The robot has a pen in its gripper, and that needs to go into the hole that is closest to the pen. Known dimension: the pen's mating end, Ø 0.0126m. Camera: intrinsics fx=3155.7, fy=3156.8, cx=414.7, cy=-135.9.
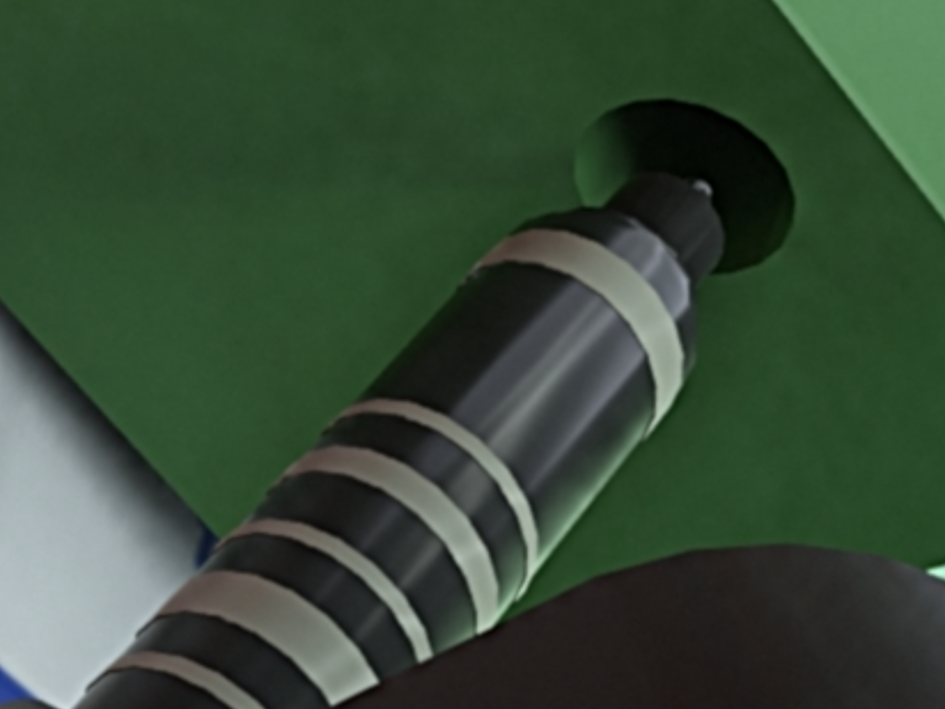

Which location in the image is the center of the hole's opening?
(683, 188)

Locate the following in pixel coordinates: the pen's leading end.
(701, 186)

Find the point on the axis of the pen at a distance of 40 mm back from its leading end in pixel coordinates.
(333, 616)

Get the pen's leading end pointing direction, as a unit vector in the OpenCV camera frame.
[0.51, -0.44, 0.74]

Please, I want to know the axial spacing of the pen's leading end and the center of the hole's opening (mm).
1.9 mm

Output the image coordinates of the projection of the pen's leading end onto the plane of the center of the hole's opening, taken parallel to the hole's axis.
(709, 165)

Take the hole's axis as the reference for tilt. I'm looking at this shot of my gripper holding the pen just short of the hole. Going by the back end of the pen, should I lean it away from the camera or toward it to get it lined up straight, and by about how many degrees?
Away from the camera, 2°

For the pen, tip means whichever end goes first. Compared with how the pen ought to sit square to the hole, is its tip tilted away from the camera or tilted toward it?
Away from the camera

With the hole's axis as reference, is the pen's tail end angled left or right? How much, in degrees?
left, 13°

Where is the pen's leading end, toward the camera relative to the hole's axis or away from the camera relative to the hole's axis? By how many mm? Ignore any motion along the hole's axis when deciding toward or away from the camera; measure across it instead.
toward, 2.5 mm
